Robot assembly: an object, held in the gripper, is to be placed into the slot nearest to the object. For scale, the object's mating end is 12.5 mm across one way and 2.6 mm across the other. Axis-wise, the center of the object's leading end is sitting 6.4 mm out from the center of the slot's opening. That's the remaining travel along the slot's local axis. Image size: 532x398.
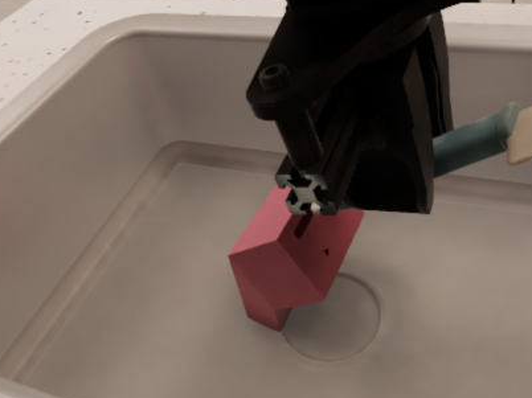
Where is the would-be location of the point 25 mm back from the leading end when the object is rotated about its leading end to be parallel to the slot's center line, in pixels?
[375, 184]
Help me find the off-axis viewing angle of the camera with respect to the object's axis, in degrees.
49.4
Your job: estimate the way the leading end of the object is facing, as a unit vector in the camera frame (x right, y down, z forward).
[-0.67, 0.37, 0.65]
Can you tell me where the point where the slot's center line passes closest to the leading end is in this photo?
[318, 218]
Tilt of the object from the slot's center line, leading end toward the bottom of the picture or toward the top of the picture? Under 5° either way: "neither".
neither
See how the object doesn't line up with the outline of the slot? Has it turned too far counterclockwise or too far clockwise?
clockwise
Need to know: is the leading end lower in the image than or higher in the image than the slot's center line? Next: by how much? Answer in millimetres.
4.3 mm higher
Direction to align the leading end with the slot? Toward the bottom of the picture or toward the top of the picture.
down
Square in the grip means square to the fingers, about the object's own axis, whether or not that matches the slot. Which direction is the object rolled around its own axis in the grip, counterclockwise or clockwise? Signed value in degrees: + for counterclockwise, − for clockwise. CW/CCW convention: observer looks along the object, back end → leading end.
-11.2
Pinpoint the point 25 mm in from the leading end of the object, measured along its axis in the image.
[373, 182]
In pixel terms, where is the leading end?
[314, 205]
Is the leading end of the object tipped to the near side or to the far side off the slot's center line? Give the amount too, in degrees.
1.5° to the far side
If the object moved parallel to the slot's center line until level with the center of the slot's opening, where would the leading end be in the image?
[300, 210]
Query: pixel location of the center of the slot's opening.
[304, 223]
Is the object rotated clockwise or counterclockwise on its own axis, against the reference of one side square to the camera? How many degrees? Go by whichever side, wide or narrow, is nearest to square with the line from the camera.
21.6° counterclockwise
